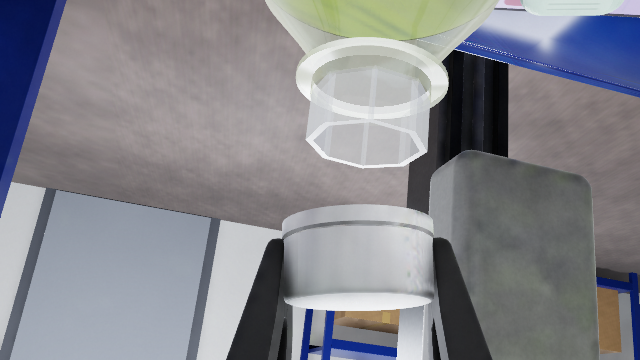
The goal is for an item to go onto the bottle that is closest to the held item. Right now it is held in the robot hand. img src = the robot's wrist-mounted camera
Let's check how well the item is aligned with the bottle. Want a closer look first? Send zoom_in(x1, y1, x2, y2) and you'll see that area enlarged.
zoom_in(190, 50, 500, 360)
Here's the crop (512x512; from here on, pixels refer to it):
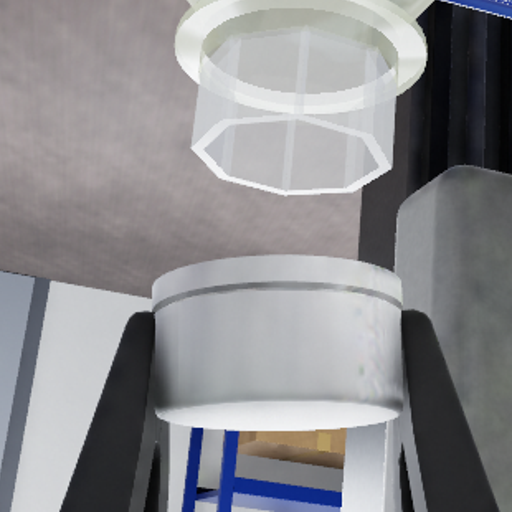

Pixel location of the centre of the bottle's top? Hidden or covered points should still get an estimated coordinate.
(290,157)

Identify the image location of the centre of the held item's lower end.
(276,289)

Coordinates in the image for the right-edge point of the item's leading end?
(400,287)

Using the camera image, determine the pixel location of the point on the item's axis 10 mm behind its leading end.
(277,368)

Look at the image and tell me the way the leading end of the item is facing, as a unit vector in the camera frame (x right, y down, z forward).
[0.00, -0.95, 0.31]

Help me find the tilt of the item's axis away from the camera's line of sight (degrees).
75.9

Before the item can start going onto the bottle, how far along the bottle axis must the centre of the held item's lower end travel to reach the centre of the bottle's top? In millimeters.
14.7 mm

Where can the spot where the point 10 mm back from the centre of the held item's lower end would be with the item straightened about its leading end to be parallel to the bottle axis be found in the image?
(268,367)

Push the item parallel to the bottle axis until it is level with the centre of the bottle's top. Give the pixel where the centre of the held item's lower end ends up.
(286,181)

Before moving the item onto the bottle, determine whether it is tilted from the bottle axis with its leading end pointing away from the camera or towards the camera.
Towards

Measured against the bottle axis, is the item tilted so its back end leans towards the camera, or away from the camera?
Away

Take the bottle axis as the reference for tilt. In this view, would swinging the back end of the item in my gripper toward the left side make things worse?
No

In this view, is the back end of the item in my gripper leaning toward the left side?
No

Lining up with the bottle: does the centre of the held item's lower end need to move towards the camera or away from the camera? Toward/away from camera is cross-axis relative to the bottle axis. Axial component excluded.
Towards

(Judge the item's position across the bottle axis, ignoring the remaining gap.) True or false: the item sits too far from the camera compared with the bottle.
True
